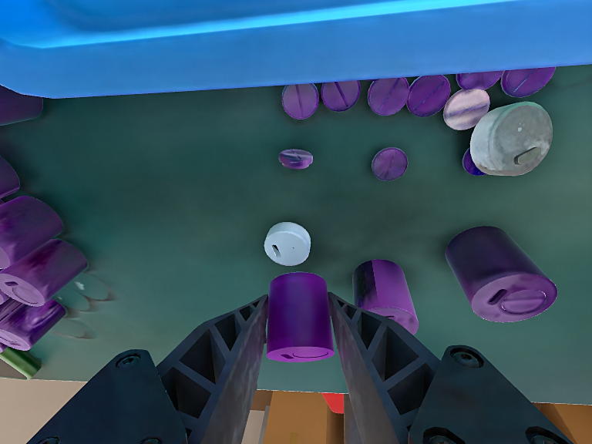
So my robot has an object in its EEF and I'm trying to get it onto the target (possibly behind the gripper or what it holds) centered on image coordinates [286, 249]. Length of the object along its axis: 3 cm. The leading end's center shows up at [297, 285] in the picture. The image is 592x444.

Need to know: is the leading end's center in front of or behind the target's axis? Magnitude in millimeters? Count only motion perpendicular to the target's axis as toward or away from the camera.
Behind, 9.6 mm
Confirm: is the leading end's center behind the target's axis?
Yes
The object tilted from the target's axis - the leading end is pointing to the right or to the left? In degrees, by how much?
Left, 12 degrees
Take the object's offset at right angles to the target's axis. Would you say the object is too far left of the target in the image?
No
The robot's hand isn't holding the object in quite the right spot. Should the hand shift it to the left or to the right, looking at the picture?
It should shift it to the left.
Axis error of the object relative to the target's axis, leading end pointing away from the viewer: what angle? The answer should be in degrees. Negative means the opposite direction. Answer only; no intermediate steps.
-15
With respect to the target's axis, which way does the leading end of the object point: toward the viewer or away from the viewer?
Toward
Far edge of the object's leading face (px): [293, 297]
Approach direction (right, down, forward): [0.14, -0.55, 0.82]
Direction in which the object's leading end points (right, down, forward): [-0.03, -0.77, 0.64]
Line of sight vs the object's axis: 65 degrees
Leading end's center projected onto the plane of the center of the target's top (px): [301, 266]
